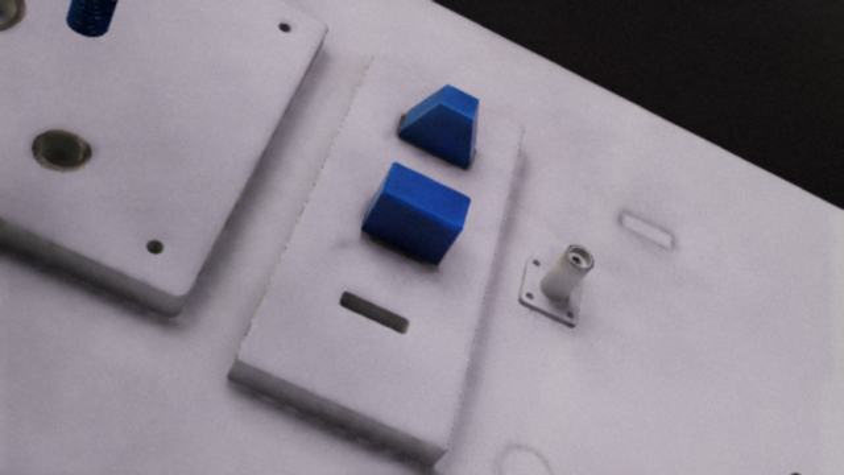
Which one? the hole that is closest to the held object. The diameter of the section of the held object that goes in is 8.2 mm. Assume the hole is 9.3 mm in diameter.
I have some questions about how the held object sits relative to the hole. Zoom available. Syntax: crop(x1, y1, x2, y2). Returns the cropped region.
crop(0, 0, 270, 270)
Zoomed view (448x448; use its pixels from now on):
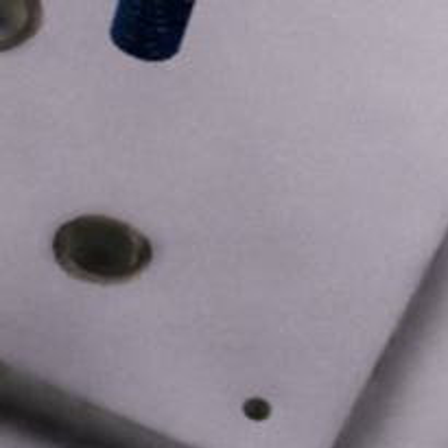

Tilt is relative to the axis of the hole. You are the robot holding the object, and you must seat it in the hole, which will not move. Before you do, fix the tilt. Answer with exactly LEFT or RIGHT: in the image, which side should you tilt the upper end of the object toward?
LEFT

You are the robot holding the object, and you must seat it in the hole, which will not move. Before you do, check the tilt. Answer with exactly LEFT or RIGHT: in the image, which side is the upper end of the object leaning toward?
RIGHT

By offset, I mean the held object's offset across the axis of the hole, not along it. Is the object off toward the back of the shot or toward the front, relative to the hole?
Toward the back

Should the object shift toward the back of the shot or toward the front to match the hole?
Toward the front
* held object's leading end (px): (144,39)
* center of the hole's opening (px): (102,249)
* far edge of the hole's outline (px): (107,224)
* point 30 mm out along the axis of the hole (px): (133,88)
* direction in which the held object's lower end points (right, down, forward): [-0.46, 0.60, 0.65]
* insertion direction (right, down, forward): [-0.38, 0.60, 0.70]
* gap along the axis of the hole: 37 mm
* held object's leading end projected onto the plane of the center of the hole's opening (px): (105,239)
